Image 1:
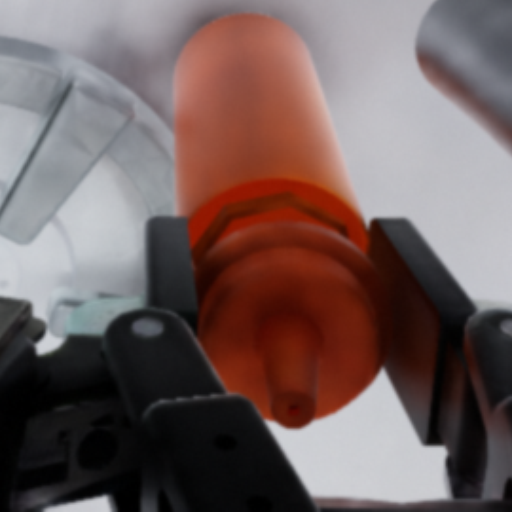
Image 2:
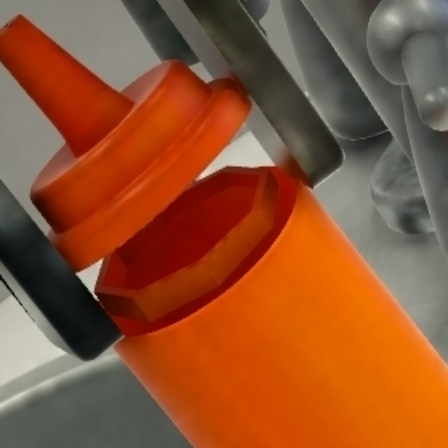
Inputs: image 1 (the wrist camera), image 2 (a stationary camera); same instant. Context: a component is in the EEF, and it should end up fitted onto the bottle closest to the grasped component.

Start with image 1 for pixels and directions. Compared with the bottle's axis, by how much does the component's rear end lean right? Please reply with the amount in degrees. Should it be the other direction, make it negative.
-1
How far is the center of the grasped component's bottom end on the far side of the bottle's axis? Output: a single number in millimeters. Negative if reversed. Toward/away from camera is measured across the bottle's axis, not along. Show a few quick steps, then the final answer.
Image 1: leading end at (283, 315), bottle at (274, 271)
Image 2: leading end at (160, 190), bottle at (180, 230)
Let g be the gap along the axis, d the offset away from image 1's camera, and s the offset to the right in image 1
s ≈ -0.5 mm
In image 1 it looks 7.5 mm out along the axis: 0.57 g + 0.82 d = 7.5
In image 2 it looks 6.1 mm out along the axis: 0.94 g - 0.32 d + 0.14 s = 6.1
Solving: g = 7.8 mm, d = 3.7 mm
Answer: 3.7
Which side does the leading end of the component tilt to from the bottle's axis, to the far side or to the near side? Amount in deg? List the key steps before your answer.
If it were straight, the component would be seen about 38° from end-on
It's seen about 25° from end-on
Its rear end leans 38 - 25 = 13° to the near side, so its leading end points to the far side
Answer: far side, 13 degrees
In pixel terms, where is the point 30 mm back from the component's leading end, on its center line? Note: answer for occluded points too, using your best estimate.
(305, 405)
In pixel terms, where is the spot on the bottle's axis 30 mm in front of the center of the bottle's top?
(307, 385)
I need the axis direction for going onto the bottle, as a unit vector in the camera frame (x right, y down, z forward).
[0.01, -0.43, 0.90]
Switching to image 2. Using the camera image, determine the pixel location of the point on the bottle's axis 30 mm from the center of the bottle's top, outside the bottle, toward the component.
(60, 61)
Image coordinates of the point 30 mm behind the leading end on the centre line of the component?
(15, 24)
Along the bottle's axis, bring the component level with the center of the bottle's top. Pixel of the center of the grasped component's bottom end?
(191, 234)
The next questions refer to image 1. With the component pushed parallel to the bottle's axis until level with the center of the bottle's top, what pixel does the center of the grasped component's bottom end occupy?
(276, 289)
